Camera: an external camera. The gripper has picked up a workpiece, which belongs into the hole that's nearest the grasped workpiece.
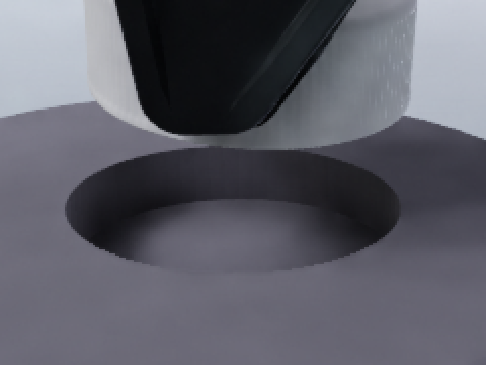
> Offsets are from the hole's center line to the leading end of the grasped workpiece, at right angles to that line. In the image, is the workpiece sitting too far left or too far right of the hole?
Right
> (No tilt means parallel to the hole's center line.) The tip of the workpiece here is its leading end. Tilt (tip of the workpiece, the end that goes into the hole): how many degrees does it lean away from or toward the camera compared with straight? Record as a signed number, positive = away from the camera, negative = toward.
5.5°
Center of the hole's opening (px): [241, 200]
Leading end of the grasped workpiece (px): [256, 83]
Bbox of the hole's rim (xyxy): [66, 146, 400, 272]
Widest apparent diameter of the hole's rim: 334 px
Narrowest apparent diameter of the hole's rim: 127 px
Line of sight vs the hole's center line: 67.0 deg
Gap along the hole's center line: 18 mm
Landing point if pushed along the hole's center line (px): [256, 201]
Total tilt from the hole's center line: 5.6 deg
